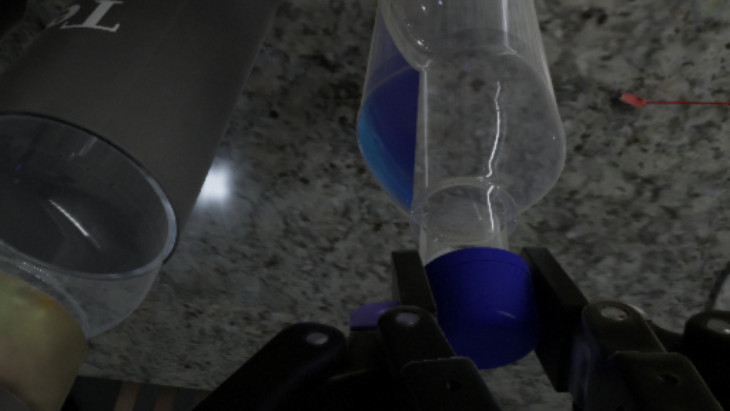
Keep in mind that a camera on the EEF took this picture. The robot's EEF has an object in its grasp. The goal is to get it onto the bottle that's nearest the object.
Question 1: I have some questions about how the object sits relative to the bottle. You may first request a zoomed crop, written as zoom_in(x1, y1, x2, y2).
zoom_in(380, 170, 590, 380)
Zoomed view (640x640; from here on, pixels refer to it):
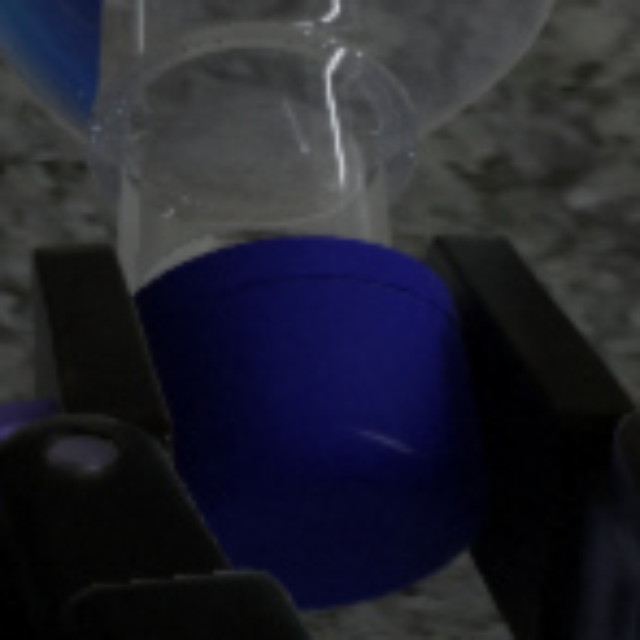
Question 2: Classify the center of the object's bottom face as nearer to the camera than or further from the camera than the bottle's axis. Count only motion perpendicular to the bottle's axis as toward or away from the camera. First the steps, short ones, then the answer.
Leading end at (278, 335), bottle at (255, 311)
Gap along the axis ≈ 7.2 mm
Pushed straight on, it lands at (276, 271)
Its miss has a component of 39.0 px nearer to the camera
Scale that way ≈ 7.33 px/mm
Offset = 39.0 / 7.33 = 5.3 mm
=> nearer
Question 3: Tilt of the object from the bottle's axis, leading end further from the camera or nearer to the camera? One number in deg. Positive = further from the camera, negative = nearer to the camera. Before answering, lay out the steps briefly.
If it were straight, the object would be seen about 50° from end-on
It's seen about 58° from end-on
Its rear end leans 58 - 50 = 8° further from the camera, so its leading end points nearer to the camera
=> -8
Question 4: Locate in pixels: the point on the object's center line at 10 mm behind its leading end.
(295, 438)
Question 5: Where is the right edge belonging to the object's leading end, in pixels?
(455, 317)
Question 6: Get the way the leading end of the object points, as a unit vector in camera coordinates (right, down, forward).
[-0.03, -0.77, 0.64]
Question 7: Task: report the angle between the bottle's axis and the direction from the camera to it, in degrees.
50
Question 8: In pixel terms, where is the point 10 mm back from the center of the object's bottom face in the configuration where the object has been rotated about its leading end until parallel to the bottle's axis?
(282, 430)
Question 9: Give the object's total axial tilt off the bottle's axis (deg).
9
